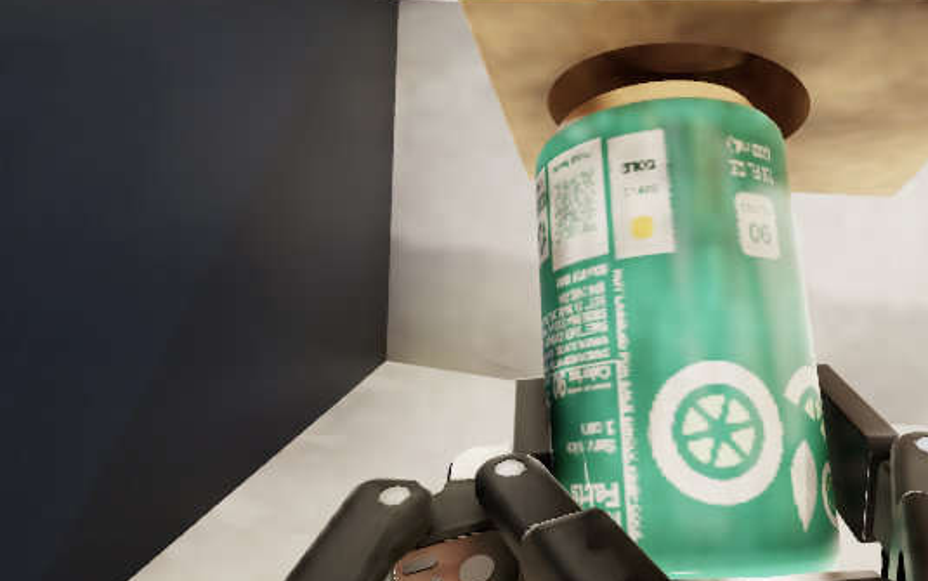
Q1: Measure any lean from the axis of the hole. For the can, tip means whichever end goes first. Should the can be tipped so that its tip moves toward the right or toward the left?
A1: Its tip should move toward the right.
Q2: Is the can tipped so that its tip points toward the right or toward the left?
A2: Its tip points toward the left.
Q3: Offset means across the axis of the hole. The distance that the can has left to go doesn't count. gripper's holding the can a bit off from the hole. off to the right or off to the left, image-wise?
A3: to the left
